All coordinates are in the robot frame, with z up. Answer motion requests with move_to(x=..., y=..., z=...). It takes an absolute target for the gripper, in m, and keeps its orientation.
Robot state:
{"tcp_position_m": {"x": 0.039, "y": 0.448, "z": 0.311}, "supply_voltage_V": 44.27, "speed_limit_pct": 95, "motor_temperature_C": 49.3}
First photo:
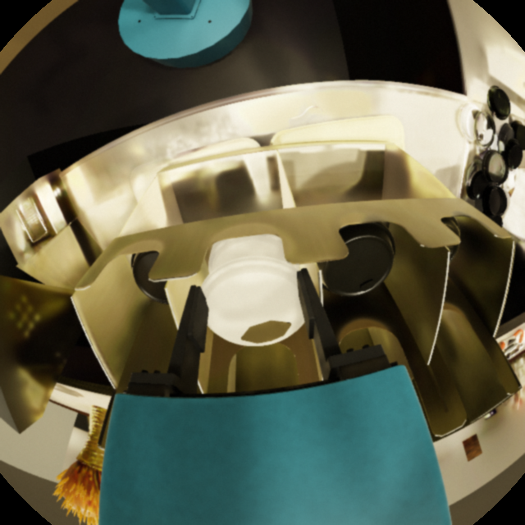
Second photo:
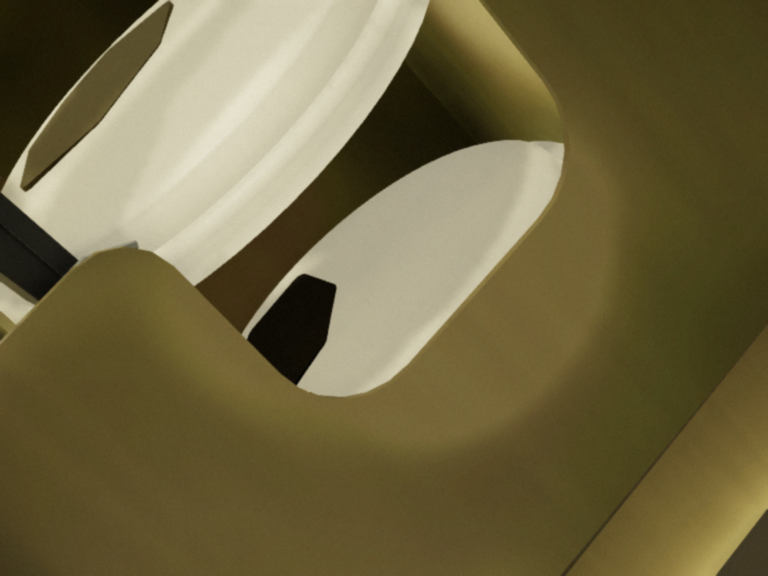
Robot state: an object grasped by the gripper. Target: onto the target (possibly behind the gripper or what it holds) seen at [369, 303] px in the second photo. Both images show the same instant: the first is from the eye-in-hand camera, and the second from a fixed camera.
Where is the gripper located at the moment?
{"x": 0.039, "y": 0.448, "z": 0.311}
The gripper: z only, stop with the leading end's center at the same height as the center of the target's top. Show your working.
Now at {"x": 0.039, "y": 0.448, "z": 0.311}
Move by {"x": 0.000, "y": 0.000, "z": -0.042}
x: 0.039 + 0.000 = 0.039
y: 0.448 + 0.000 = 0.448
z: 0.311 - 0.042 = 0.269
Answer: move_to(x=0.039, y=0.448, z=0.269)
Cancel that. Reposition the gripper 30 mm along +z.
move_to(x=0.039, y=0.448, z=0.341)
